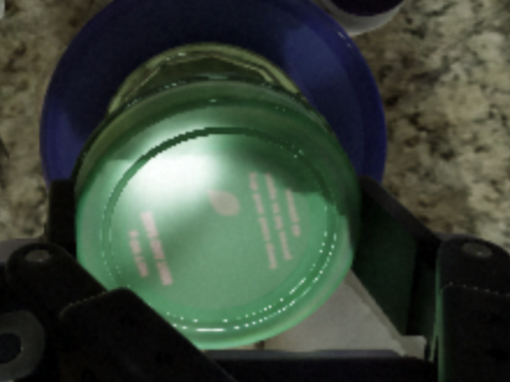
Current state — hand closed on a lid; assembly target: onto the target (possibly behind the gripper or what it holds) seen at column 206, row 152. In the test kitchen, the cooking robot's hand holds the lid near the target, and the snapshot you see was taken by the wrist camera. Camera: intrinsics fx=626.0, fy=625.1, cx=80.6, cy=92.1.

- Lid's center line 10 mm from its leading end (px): [214, 224]
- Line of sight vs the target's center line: 6°
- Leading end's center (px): [206, 204]
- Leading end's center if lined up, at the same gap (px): [212, 163]

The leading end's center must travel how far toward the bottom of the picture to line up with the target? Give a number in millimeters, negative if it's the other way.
-10.6

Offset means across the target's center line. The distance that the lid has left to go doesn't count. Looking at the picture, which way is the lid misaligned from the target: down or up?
Down
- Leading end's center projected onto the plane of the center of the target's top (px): [201, 186]
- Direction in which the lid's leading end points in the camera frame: [0.00, -0.33, 0.94]

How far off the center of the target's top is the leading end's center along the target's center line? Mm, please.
Unclear when looking along the axis: probably 16 to 37 mm. A side view would settle it.

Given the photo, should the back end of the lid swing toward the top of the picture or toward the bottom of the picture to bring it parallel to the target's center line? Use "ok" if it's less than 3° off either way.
Up
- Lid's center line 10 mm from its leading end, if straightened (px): [208, 211]
